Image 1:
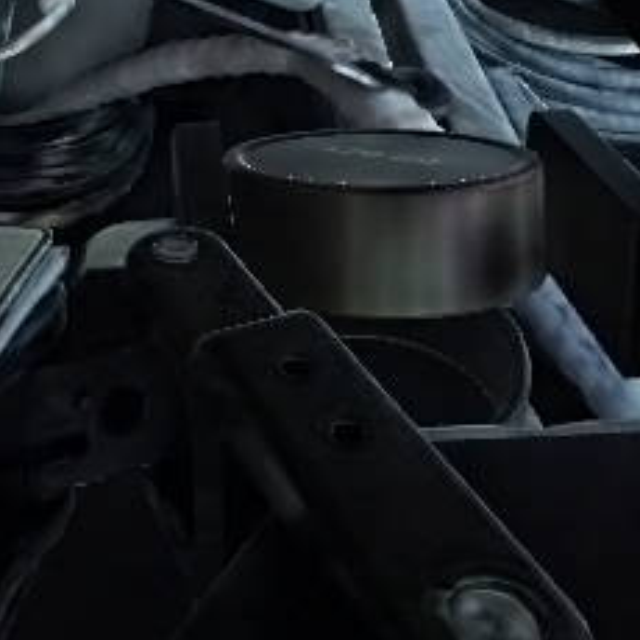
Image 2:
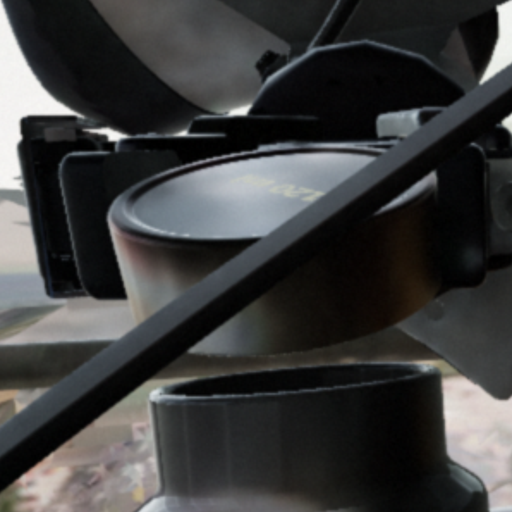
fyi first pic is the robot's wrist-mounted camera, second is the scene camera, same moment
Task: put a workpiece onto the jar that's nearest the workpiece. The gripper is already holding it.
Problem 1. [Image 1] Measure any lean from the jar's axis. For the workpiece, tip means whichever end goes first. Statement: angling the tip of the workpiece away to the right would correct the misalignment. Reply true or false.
false
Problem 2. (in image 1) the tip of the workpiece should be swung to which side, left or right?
left
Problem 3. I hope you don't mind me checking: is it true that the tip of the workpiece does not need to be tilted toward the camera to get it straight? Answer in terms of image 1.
Yes
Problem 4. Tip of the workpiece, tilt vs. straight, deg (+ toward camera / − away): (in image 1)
21.2°
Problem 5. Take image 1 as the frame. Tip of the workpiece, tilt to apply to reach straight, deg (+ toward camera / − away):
-21.2°
